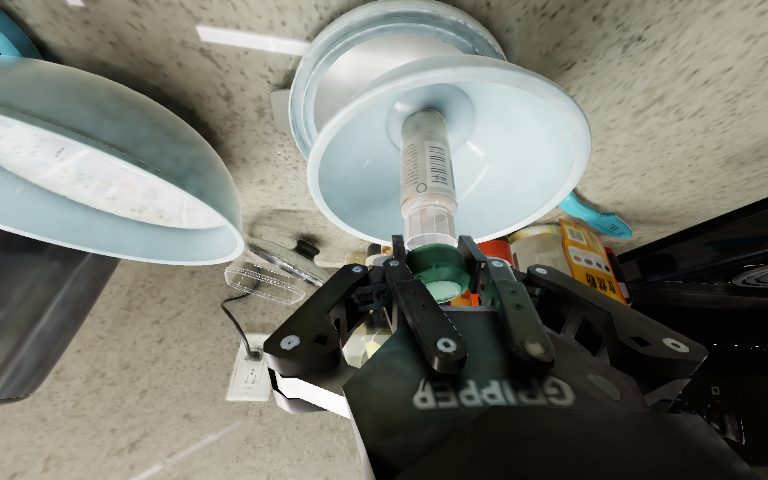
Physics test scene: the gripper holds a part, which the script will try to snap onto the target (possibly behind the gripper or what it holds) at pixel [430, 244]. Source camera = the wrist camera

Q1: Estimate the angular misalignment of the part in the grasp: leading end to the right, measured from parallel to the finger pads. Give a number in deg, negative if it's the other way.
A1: -4

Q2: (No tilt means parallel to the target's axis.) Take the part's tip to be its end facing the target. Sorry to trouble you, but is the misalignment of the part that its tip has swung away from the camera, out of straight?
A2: Yes

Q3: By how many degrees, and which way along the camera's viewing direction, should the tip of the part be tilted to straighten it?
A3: 14° toward the camera

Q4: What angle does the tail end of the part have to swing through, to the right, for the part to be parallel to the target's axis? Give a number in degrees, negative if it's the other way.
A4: -8

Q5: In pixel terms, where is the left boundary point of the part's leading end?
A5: [400, 266]

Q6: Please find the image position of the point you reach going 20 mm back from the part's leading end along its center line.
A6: [437, 288]

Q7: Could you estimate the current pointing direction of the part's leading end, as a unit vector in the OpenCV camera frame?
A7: [-0.06, -0.75, 0.66]

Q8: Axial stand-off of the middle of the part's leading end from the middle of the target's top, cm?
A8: 1.25 cm

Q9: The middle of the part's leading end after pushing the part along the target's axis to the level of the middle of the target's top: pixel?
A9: [430, 244]
